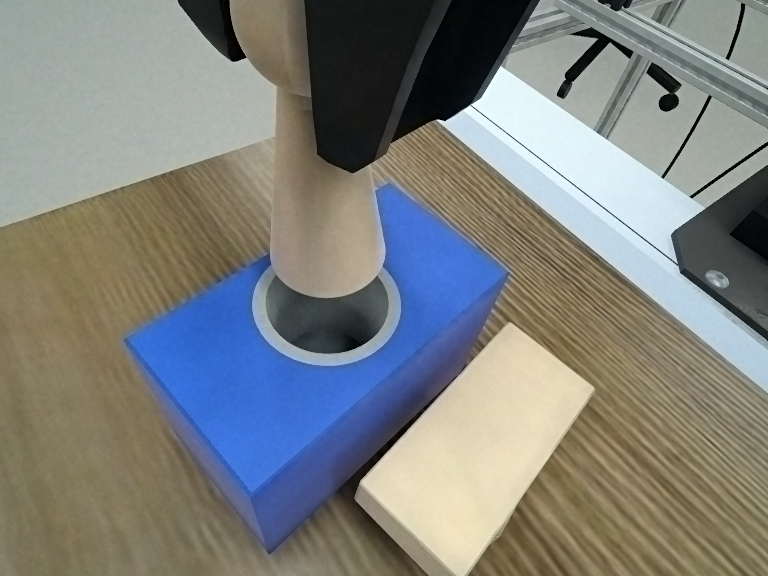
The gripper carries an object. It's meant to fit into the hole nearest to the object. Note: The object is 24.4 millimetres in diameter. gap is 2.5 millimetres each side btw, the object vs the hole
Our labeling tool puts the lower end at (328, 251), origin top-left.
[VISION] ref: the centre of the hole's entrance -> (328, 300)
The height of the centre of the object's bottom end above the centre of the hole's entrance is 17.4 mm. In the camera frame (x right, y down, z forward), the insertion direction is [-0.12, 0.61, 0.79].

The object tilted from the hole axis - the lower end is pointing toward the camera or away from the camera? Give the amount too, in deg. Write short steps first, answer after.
Lower end at (328, 251)
20 mm back along its center line: (323, 182)
If it were straight, that would be at (331, 179)
The difference has a component of 3.7 px toward the camera
At about 3.67 px/mm, that's 3.7 / 3.67 = 1.0 mm
Its top leans asin(1.0 / 20) = 3° that way, so its lower end points away from the camera
Answer: away, 3 degrees
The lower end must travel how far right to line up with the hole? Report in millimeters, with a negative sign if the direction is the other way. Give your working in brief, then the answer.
Lower end at (328, 251), hole at (328, 300)
Gap along the axis ≈ 17.4 mm
Pushed straight in, it lands at (326, 299)
Its miss has a component of 1.8 px left
Scale that way ≈ 4.18 px/mm
Offset = 1.8 / 4.18 = 0.4 mm
Answer: 0.4
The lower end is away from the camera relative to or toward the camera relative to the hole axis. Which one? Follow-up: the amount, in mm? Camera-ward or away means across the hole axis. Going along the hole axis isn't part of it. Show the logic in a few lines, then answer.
Lower end at (328, 251), hole at (328, 300)
Gap along the axis ≈ 17.4 mm
Pushed straight in, it lands at (326, 299)
Its miss has a component of 0.7 px away from the camera
Scale that way ≈ 3.36 px/mm
Offset = 0.7 / 3.36 = 0.2 mm
Answer: away, 0.2 mm
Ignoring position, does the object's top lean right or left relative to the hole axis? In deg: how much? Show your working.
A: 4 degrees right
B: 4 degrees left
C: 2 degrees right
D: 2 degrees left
Lower end at (328, 251)
20 mm back along its center line: (323, 182)
If it were straight, that would be at (331, 179)
The difference has a component of 8.0 px left
At about 5.55 px/mm, that's 8.0 / 5.55 = 1.4 mm
Its top leans asin(1.4 / 20) = 4° that way, so its lower end points right
Answer: B
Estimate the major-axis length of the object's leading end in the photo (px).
115 px
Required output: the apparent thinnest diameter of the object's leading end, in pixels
89 px
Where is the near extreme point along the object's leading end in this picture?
(326, 299)
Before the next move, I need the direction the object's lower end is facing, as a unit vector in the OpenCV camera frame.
[-0.05, 0.57, 0.82]
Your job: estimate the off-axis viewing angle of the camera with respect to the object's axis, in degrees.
39 degrees
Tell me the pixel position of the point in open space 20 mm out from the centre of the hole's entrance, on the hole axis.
(330, 244)
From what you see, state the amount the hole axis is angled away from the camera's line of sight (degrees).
36 degrees
